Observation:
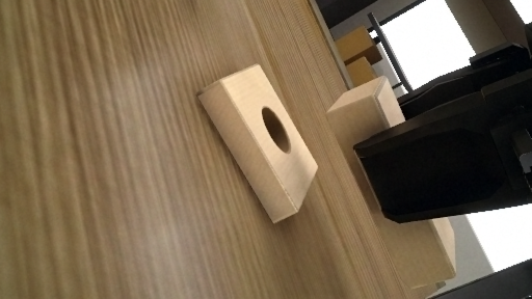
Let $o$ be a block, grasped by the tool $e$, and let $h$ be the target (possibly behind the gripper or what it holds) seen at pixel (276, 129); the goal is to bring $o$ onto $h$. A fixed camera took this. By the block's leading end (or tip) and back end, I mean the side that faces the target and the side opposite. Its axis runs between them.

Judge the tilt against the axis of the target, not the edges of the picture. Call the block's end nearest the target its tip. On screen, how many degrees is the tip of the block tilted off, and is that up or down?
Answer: 5°, up
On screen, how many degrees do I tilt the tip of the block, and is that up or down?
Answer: 5°, down
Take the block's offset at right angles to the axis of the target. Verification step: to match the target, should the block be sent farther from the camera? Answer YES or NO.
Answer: NO
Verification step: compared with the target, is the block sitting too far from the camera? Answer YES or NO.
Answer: YES
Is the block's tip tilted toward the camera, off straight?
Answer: No.
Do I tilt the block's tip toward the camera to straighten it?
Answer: Yes.
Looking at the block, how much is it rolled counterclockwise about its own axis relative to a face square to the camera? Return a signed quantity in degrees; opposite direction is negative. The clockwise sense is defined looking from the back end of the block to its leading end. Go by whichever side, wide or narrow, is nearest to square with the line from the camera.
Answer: 19
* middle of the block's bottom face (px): [371, 188]
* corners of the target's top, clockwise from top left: [219, 78], [258, 61], [319, 167], [299, 214]
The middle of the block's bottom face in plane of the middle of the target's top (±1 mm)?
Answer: no
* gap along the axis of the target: 19.0 mm
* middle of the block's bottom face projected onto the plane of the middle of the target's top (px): [320, 211]
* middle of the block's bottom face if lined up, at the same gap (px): [326, 102]
